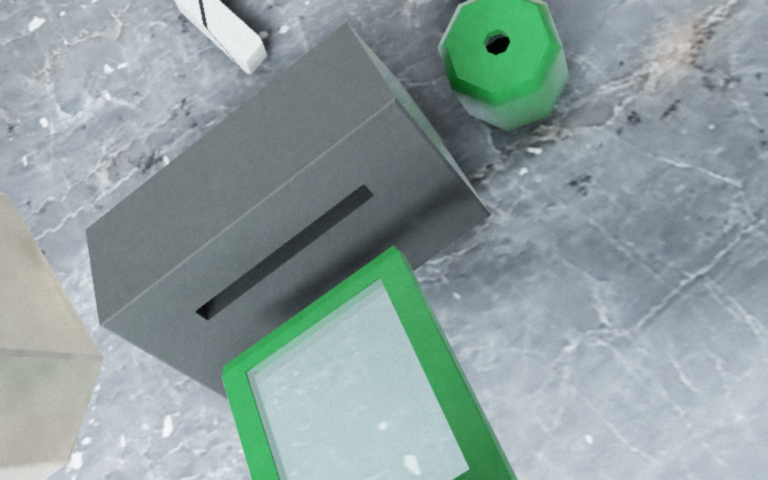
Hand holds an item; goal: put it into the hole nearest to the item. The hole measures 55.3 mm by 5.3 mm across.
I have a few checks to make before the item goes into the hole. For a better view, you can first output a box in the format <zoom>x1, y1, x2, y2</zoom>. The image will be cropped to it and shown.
<zoom>10, 60, 430, 480</zoom>
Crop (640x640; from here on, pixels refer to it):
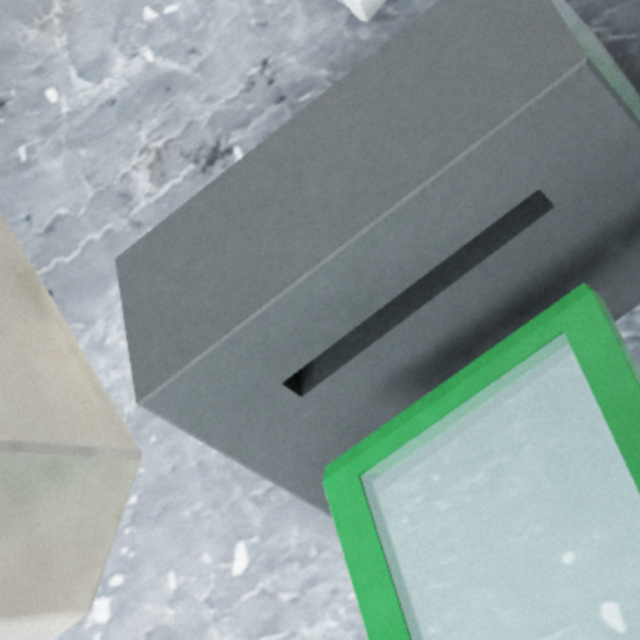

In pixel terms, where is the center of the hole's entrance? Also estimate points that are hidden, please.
(416, 295)

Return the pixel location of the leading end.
(454, 378)

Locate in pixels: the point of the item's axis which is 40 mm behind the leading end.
(540, 599)

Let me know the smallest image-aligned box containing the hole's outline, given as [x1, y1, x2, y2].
[281, 188, 555, 397]

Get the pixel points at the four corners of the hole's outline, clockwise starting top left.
(281, 383), (538, 188), (555, 206), (301, 397)

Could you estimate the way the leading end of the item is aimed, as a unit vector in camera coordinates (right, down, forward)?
[-0.35, -0.72, 0.60]

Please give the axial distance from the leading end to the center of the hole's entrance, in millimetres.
20 mm

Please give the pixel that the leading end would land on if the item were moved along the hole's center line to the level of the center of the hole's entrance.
(421, 295)

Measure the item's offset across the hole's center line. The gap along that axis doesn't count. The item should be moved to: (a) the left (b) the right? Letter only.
a

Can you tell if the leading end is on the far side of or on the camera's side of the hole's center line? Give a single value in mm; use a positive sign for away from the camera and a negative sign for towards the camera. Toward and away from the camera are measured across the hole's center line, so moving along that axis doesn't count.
0

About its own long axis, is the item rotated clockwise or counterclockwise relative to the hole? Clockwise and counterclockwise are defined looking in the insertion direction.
Counterclockwise

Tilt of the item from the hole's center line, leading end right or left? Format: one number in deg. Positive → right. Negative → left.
0

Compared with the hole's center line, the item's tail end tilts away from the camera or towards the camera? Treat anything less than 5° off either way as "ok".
Away

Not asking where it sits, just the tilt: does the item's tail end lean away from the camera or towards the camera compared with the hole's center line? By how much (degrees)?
Away, 7°
